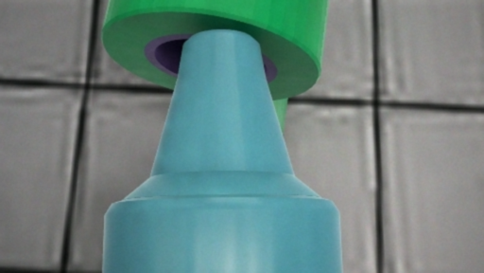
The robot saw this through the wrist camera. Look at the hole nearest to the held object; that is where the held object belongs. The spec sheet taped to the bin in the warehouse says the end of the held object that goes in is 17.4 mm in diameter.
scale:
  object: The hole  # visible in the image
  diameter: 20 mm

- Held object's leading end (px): (221, 40)
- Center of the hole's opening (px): (210, 64)
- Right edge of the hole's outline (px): (266, 74)
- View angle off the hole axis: 69°
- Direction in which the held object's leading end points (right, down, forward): [-0.01, -0.99, 0.16]
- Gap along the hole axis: 1.4 mm
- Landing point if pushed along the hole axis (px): (222, 32)
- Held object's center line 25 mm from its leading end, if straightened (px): (193, 203)
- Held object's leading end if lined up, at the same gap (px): (209, 71)

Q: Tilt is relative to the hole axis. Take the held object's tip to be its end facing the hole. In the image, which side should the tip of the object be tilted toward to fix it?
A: Right

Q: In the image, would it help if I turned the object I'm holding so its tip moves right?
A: Yes

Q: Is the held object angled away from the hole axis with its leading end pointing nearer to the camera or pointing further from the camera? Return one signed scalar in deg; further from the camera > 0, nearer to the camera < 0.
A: -5

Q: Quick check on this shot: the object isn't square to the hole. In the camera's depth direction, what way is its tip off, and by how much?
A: Toward the camera, 5°

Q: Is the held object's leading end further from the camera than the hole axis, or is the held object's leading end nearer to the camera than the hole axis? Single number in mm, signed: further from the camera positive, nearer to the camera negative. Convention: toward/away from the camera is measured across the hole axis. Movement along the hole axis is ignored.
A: -13.9

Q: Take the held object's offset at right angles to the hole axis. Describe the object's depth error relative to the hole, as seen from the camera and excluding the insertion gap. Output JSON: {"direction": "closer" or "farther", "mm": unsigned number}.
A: {"direction": "closer", "mm": 13.9}
